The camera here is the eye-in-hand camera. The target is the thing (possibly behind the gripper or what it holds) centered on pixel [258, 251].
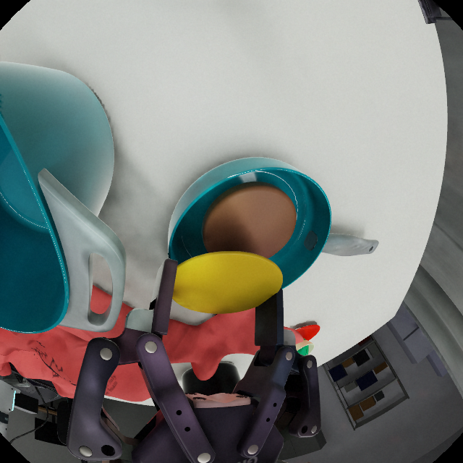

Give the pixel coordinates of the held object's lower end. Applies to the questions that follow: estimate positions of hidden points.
(224, 287)
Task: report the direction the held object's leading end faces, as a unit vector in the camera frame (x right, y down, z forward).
[-0.07, -0.69, 0.72]
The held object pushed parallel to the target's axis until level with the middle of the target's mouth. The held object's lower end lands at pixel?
(217, 264)
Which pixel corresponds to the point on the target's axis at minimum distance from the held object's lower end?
(268, 272)
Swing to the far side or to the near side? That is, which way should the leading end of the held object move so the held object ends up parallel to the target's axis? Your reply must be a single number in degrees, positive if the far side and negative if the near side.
4.1
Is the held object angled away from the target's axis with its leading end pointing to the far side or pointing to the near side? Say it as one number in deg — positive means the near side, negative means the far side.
4.1
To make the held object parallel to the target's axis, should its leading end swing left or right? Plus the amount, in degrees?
12.0 degrees left
